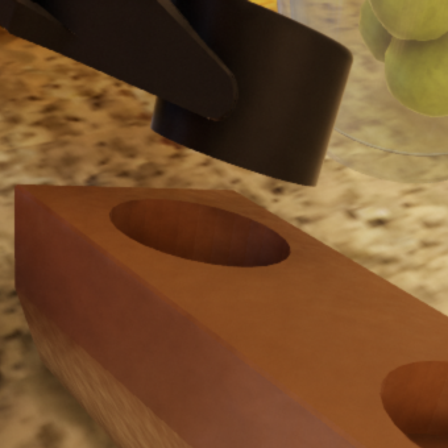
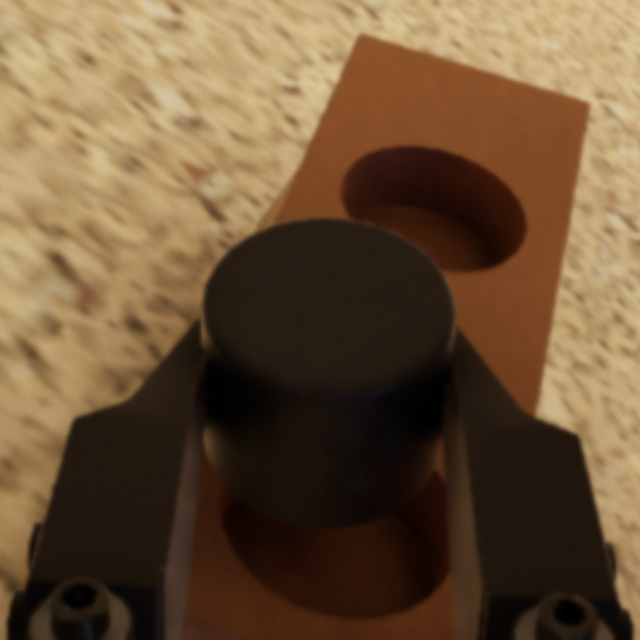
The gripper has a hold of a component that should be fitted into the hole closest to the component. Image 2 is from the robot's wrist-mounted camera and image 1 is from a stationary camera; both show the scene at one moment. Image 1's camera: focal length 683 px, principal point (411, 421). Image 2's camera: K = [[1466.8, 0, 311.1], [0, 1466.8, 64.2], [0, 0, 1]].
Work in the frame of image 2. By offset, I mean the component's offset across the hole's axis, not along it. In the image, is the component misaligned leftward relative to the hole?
Yes
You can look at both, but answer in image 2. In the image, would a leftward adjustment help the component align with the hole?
No
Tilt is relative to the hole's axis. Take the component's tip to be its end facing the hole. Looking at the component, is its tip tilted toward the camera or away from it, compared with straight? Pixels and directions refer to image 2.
away
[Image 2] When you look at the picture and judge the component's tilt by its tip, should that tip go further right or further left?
The tip should go further left.
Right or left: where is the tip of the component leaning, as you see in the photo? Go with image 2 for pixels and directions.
right
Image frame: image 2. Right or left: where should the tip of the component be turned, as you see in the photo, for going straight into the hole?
left
